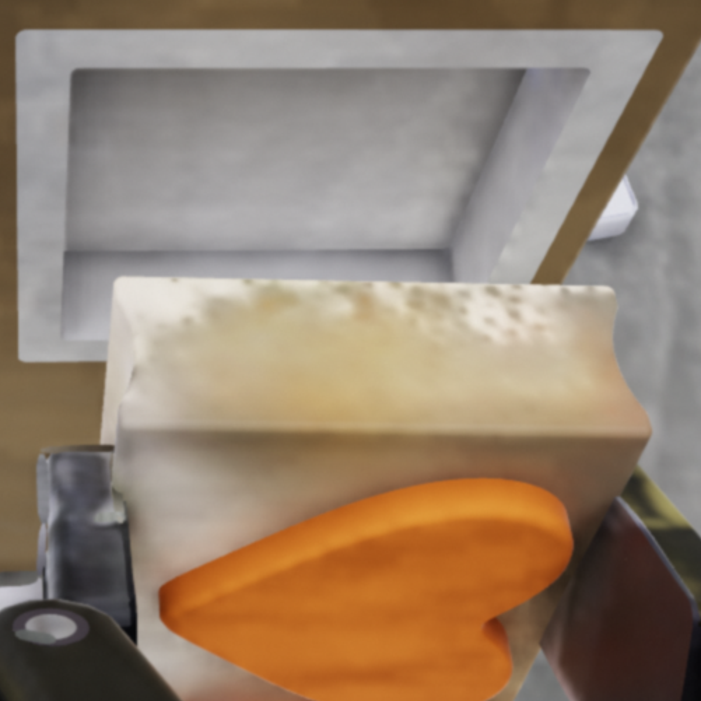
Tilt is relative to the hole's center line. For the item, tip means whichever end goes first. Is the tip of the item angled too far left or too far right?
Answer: Too far left
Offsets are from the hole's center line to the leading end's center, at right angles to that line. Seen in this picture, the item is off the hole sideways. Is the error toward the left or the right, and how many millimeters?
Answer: Toward the right, 1 mm
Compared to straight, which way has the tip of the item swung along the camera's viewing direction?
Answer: Away from the camera
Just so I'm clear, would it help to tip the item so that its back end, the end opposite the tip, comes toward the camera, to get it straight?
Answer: No
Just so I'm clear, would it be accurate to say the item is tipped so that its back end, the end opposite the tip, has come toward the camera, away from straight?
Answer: Yes
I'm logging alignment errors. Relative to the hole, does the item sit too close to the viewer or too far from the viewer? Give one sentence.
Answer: It sits too close to the viewer.
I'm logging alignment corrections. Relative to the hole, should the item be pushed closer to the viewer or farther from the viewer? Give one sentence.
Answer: It should be pushed farther from the viewer.
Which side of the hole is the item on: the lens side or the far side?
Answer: the lens side
